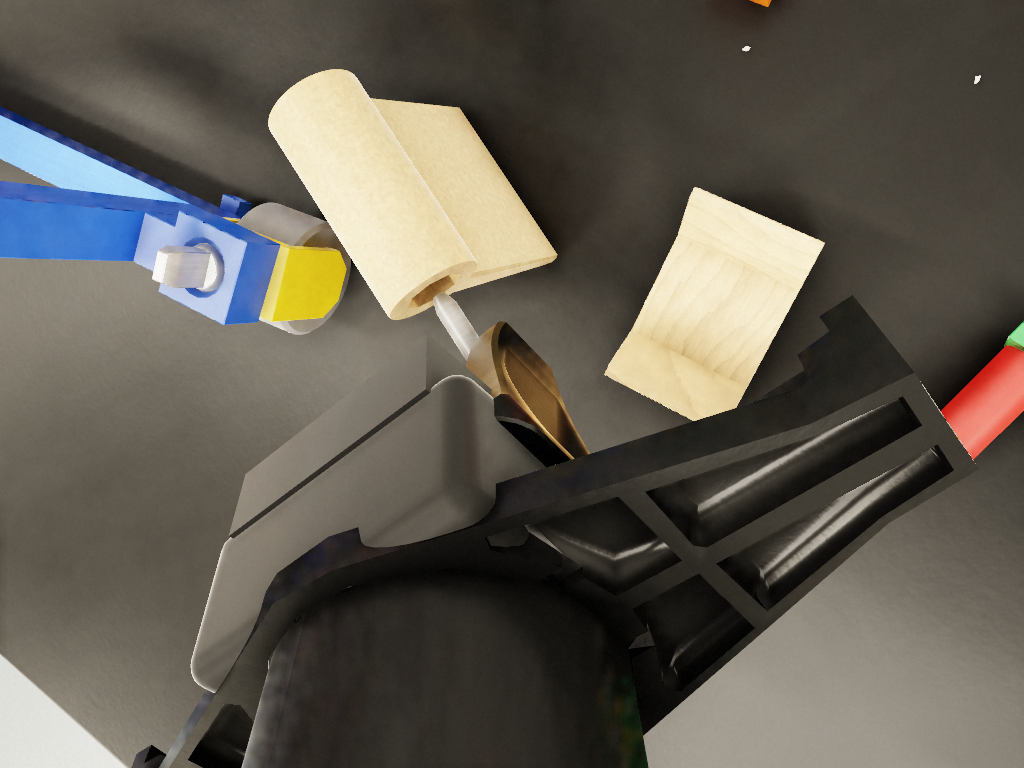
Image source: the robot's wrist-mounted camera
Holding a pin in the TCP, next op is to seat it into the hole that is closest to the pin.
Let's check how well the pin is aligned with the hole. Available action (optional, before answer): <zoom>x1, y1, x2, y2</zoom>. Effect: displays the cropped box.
<zoom>360, 230, 500, 370</zoom>
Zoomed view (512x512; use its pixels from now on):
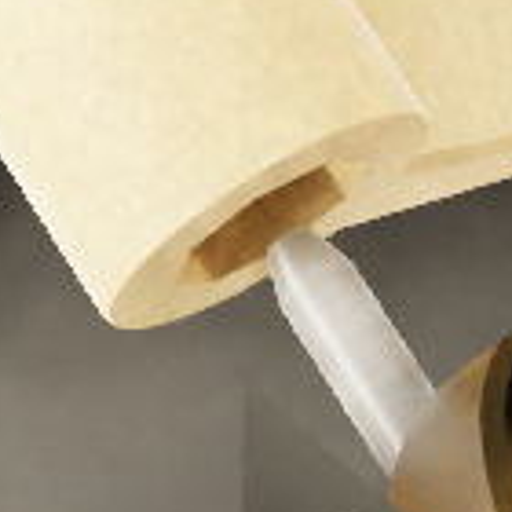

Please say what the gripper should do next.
Shift the pin 2.9 mm away from the viewer. Then slide it straight in.
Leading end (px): (287, 239)
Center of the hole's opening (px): (270, 223)
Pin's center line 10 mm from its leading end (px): (361, 356)
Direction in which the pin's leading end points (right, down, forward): [-0.54, -0.84, 0.11]
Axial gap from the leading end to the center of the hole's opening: 2.3 mm
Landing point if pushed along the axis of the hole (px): (269, 212)
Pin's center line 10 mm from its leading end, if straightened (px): (362, 356)
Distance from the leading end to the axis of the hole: 2.9 mm
